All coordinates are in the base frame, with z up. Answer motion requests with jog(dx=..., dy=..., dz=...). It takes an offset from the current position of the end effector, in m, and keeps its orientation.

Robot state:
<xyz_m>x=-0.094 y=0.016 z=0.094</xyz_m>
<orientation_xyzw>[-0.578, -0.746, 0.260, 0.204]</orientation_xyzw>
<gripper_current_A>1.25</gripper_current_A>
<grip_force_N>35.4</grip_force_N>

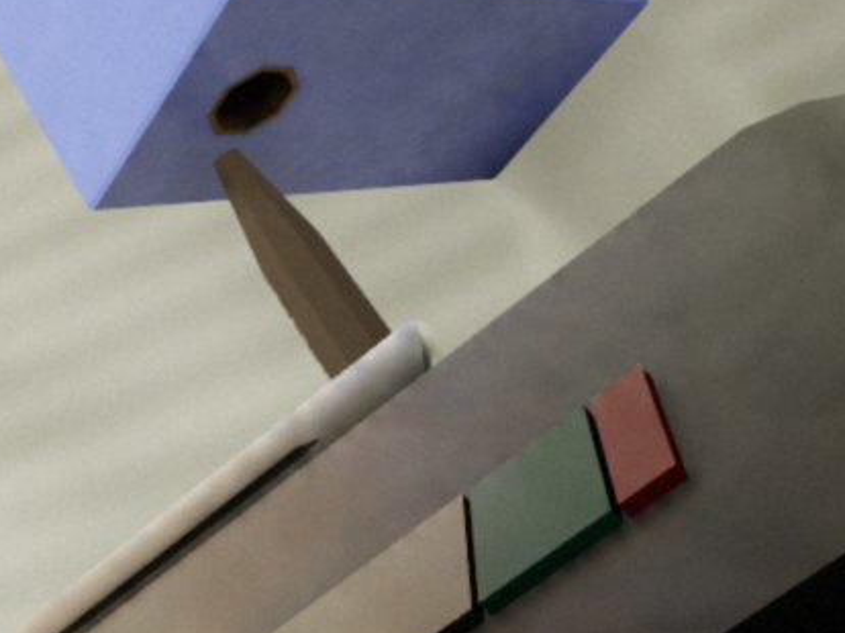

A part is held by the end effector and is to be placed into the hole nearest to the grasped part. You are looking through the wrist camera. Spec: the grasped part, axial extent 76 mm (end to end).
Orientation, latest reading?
[-0.578, -0.746, 0.260, 0.204]
